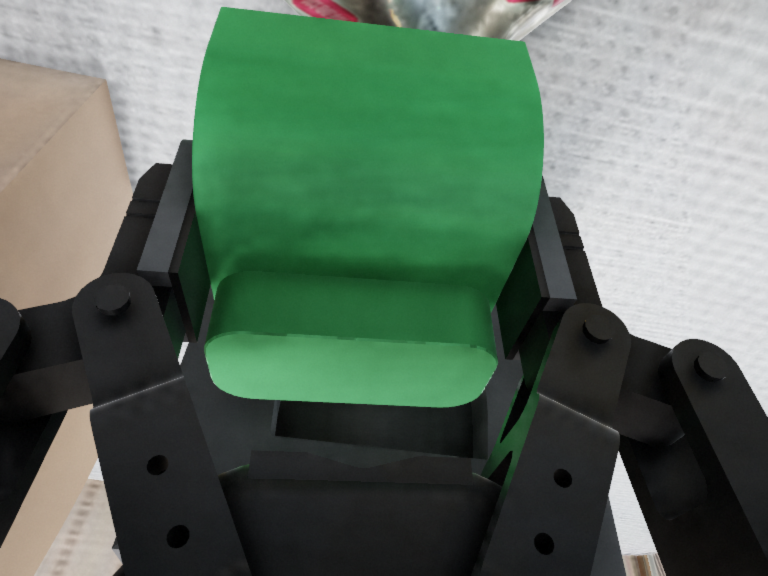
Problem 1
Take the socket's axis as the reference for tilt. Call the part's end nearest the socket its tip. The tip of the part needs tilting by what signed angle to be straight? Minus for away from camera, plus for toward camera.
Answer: +5.4°

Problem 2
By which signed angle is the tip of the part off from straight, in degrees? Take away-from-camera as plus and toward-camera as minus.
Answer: +5.4°

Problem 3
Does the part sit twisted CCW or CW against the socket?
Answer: It sits twisted 4.4° CCW.

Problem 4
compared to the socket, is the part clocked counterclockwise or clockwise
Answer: counterclockwise

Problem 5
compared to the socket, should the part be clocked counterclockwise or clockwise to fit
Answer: clockwise

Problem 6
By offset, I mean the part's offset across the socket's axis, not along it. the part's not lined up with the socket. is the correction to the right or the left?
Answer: to the right

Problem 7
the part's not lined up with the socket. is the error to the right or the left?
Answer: to the left

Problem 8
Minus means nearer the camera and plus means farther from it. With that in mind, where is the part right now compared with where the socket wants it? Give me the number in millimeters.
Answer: -5.7 mm

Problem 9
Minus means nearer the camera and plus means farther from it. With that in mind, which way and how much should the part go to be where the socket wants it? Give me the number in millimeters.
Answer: +5.7 mm

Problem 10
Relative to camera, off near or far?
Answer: Near
